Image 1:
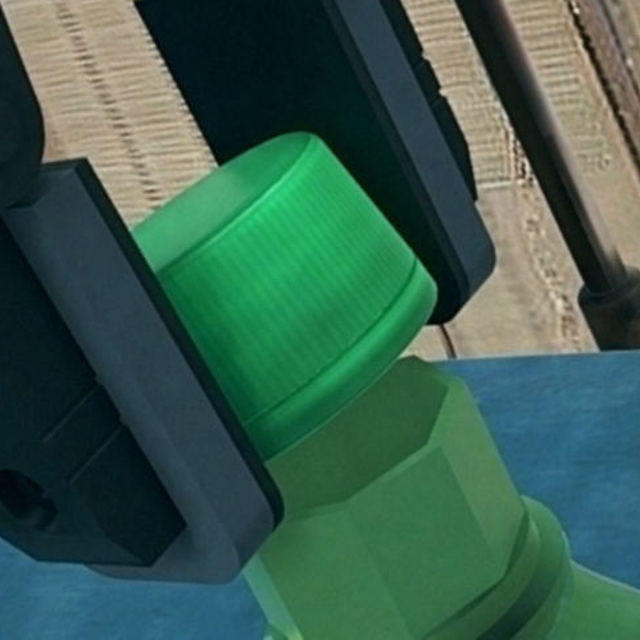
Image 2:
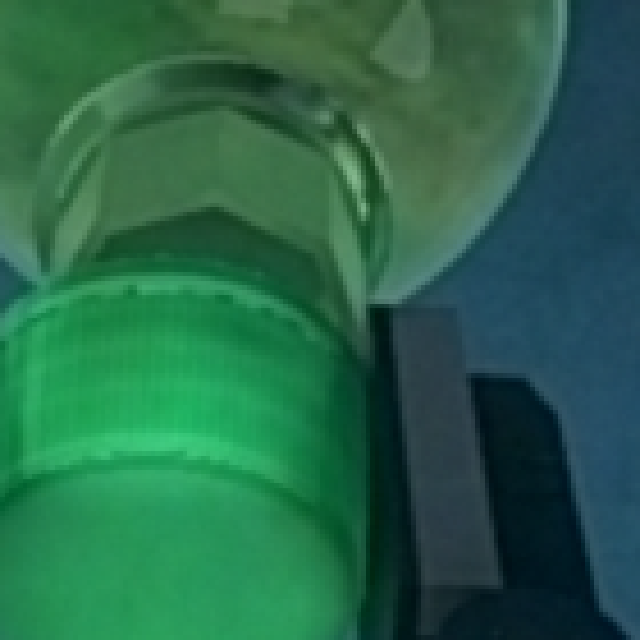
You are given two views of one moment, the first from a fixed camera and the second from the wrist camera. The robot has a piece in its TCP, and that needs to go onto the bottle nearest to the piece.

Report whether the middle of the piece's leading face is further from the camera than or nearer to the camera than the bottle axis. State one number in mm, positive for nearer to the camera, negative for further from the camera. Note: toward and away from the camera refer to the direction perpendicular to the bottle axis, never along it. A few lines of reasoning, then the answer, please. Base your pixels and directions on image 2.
Image 2: leading end at (170, 403), bottle at (202, 335)
Image 1: leading end at (298, 386), bottle at (333, 439)
Let g be the gap along the axis, d the offset away from image 2's camera, and s the offset to the right in image 2
s ≈ -2.0 mm
In image 2 it looks 5.3 mm out along the axis: 0.51 g + 0.86 d + 0.01 s = 5.3
In image 1 it looks 5.6 mm out along the axis: 0.89 g + 0.36 d - 0.28 s = 5.6
Solving: g = 4.2 mm, d = 3.7 mm
So: -3.7
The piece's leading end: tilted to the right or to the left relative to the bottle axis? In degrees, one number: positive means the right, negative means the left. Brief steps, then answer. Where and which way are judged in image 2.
Leading end at (170, 403)
10 mm back along its center line: (163, 504)
If it were straight, that would be at (162, 477)
The difference has a component of 3.0 px to the right
At about 13.75 px/mm, that's 3.0 / 13.75 = 0.2 mm
Its back end leans asin(0.2 / 10) = 1° that way, so its leading end points to the left
So: -1
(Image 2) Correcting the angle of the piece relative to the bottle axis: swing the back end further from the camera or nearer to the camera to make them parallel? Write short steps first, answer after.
If it were straight, the piece would be seen about 32° from end-on
It's seen about 46° from end-on
Its back end leans 46 - 32 = 14° further from the camera, so its leading end points nearer to the camera
So: Nearer
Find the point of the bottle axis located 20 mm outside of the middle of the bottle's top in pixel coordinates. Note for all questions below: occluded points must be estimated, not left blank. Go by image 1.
(238, 251)
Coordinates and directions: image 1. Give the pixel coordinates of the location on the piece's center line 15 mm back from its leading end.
(199, 253)
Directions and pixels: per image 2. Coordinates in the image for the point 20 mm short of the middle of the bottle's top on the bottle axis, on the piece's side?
(190, 482)
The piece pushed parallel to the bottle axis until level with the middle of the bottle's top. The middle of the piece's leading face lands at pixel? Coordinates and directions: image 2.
(173, 374)
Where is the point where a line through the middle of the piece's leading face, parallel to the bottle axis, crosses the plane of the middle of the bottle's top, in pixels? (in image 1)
(317, 424)
